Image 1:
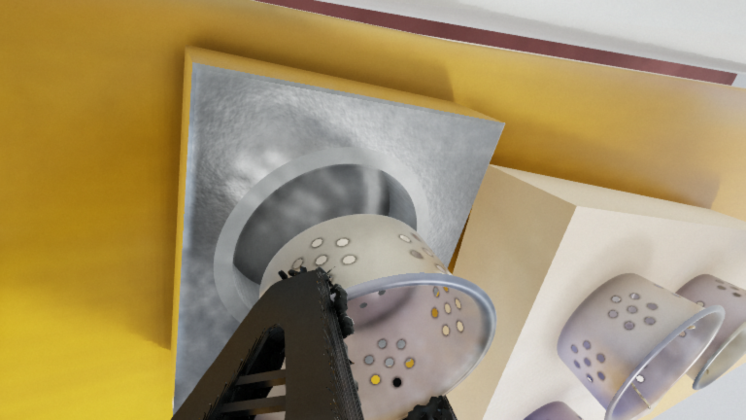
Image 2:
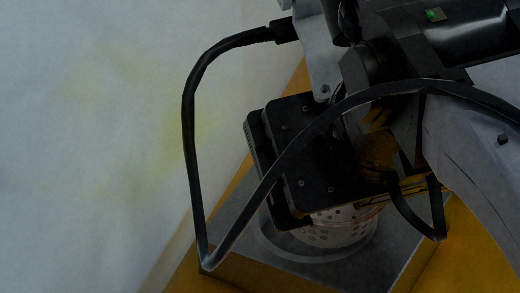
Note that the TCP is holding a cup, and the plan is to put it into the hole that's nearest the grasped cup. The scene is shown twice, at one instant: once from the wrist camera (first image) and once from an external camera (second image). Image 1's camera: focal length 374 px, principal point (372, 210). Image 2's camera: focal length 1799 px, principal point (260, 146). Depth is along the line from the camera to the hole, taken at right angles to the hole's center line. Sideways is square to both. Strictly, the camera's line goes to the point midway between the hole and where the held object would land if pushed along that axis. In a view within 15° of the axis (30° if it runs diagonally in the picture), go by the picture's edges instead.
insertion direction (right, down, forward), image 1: [-0.44, -0.47, 0.77]
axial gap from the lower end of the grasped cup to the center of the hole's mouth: 5.2 mm
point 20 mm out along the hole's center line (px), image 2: (313, 192)
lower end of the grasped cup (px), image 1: (347, 279)
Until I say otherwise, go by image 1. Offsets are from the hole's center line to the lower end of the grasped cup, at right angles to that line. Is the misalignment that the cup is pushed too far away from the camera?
Yes
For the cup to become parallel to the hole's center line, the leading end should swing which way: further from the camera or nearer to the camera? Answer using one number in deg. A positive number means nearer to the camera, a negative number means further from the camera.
-2
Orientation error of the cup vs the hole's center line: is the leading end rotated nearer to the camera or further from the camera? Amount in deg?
nearer, 2 degrees
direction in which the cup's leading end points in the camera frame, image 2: [-0.05, 0.60, 0.80]
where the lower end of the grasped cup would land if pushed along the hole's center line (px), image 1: (341, 270)
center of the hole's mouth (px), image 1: (334, 253)
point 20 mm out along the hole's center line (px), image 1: (357, 290)
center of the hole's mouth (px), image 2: (313, 216)
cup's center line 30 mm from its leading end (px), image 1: (372, 353)
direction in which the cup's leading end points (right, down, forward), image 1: [-0.30, -0.58, 0.76]
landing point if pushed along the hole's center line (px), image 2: (327, 215)
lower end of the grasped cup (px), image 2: (327, 209)
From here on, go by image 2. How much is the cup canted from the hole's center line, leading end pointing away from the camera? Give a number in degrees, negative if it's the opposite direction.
9
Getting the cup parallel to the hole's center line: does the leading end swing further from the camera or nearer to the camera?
nearer
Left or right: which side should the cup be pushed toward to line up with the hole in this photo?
left
